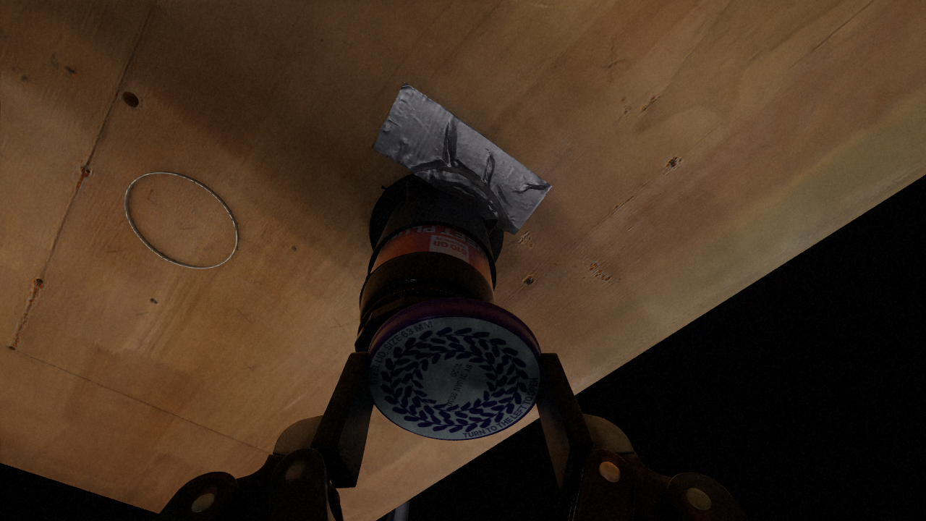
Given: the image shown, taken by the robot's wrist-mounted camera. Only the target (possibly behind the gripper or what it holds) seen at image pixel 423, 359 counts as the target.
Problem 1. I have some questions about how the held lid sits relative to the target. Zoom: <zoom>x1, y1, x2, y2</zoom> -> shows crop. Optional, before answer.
<zoom>270, 171, 620, 521</zoom>
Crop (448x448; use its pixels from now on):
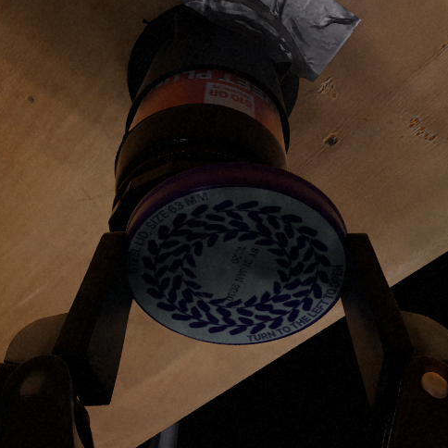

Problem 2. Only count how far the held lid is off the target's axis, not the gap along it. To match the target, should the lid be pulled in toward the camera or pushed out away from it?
Pushed out

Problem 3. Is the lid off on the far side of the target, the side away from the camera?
No

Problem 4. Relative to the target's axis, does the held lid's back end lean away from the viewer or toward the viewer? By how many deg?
1 deg toward

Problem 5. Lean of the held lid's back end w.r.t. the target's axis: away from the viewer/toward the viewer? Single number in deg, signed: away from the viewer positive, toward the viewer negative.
-1
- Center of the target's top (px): (196,241)
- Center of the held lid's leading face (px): (236,252)
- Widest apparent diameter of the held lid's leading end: 223 px
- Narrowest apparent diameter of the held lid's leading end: 163 px
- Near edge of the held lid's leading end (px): (245,160)
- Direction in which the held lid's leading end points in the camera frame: [-0.01, -0.46, 0.89]
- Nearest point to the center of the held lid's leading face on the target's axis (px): (192,274)
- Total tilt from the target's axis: 1 deg
